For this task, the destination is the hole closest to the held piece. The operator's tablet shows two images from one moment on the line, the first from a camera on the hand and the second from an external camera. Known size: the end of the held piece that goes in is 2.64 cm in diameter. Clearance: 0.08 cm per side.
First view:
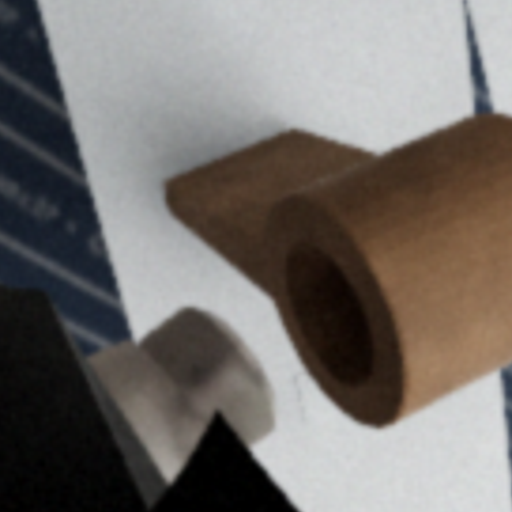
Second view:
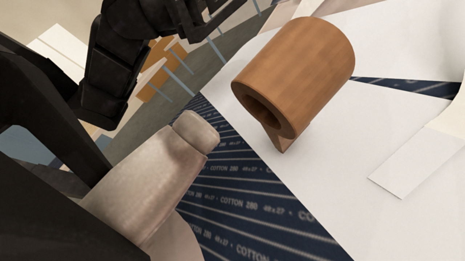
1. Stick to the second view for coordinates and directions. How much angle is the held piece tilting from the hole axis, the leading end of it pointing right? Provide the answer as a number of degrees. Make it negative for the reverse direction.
-1.5
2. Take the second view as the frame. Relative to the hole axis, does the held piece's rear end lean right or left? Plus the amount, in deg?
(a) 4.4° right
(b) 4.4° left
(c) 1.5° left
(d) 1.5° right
d
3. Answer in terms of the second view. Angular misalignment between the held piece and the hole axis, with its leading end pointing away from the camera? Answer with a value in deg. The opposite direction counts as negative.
9.8
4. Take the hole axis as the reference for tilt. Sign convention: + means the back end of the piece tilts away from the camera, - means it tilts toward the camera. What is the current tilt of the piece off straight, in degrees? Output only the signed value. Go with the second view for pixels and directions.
-9.8
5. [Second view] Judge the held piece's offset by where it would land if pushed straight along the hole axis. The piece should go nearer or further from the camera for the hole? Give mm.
Further, 5.4 mm.
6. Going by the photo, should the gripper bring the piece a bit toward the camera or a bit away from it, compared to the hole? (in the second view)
A bit away from the camera, 5.4 mm.
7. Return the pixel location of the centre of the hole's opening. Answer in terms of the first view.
[326, 316]
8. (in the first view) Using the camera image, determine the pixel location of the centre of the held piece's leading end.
[236, 363]
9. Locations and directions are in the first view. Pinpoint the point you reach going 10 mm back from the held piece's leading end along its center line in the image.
[183, 402]
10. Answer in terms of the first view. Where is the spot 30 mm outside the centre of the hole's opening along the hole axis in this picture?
[178, 386]
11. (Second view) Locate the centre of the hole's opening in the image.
[260, 112]
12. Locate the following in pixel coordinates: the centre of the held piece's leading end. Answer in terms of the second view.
[205, 123]
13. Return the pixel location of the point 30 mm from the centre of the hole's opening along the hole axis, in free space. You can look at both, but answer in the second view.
[222, 153]
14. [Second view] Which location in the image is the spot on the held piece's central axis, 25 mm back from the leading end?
[168, 163]
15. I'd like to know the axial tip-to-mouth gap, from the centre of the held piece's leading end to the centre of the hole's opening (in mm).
24.1
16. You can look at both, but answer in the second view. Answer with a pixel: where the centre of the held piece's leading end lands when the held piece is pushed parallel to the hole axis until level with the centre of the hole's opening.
[238, 87]
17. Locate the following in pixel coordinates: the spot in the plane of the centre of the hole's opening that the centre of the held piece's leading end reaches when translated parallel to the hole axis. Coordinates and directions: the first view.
[371, 299]
